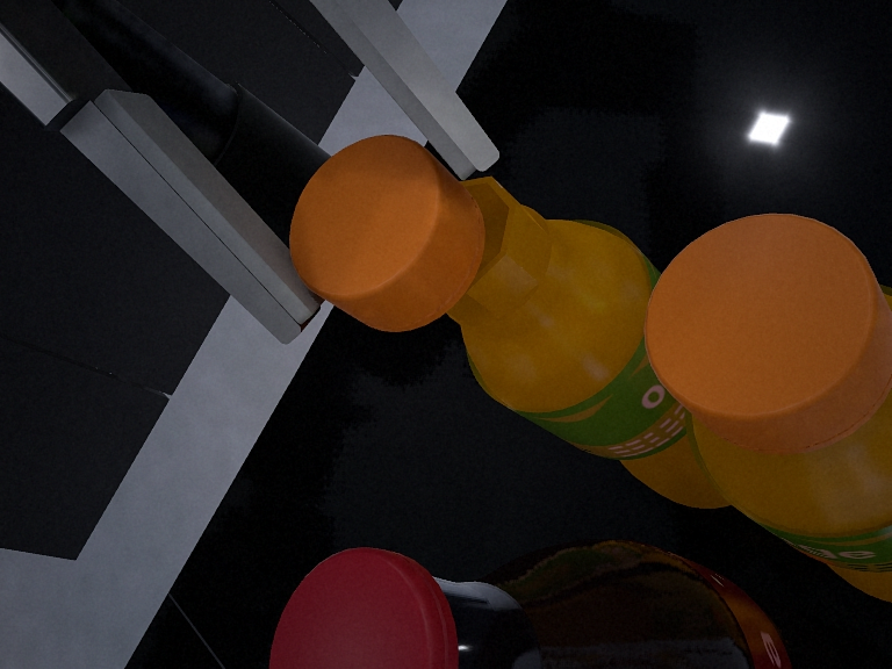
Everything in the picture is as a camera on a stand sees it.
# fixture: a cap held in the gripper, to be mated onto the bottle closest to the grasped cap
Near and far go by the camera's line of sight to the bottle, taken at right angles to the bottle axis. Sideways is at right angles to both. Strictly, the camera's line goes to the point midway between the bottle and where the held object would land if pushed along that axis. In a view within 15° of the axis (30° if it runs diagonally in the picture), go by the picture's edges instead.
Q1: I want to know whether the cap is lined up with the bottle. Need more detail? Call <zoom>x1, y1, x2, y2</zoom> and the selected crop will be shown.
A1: <zoom>250, 70, 590, 410</zoom>
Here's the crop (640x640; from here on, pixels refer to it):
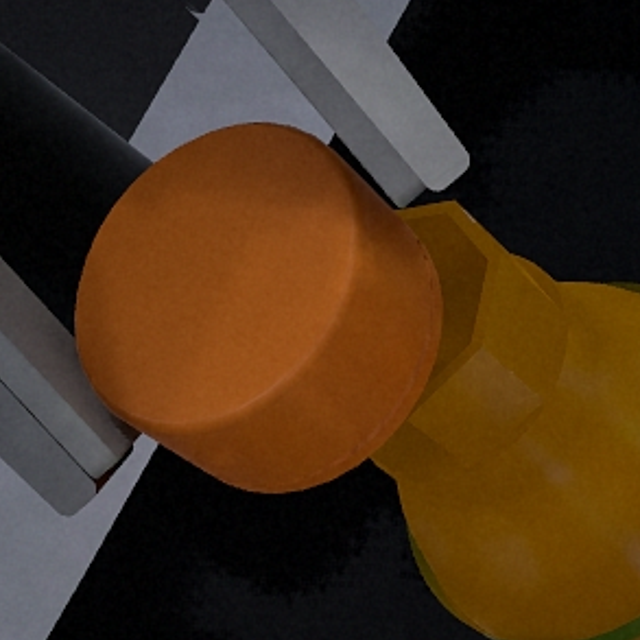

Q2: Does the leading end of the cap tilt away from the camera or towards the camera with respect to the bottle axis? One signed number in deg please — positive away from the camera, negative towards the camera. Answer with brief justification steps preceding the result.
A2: Leading end at (300, 344)
10 mm back along its center line: (249, 304)
If it were straight, that would be at (238, 299)
The difference has a component of 10.8 px towards the camera
At about 6.52 px/mm, that's 10.8 / 6.52 = 1.7 mm
Its tail end leans asin(1.7 / 10) = 10° that way, so its leading end points away from the camera
=> 10

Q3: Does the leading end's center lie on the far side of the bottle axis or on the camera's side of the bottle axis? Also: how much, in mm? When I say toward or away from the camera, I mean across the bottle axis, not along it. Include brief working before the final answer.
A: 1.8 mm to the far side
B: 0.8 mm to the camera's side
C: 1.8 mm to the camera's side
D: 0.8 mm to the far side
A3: Leading end at (300, 344), bottle at (389, 312)
Gap along the axis ≈ 5.5 mm
Pushed straight on, it lands at (332, 367)
Its miss has a component of 12.1 px away from the camera
Scale that way ≈ 6.57 px/mm
Offset = 12.1 / 6.57 = 1.8 mm
=> A

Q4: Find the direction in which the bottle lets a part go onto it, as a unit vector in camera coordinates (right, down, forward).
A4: [0.57, 0.37, 0.73]

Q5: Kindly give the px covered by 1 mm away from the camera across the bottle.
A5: 6.6

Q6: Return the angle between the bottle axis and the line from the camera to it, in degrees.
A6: 46°

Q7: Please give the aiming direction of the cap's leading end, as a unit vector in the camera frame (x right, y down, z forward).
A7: [0.46, 0.30, 0.84]

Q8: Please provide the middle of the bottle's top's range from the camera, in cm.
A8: 15.4 cm
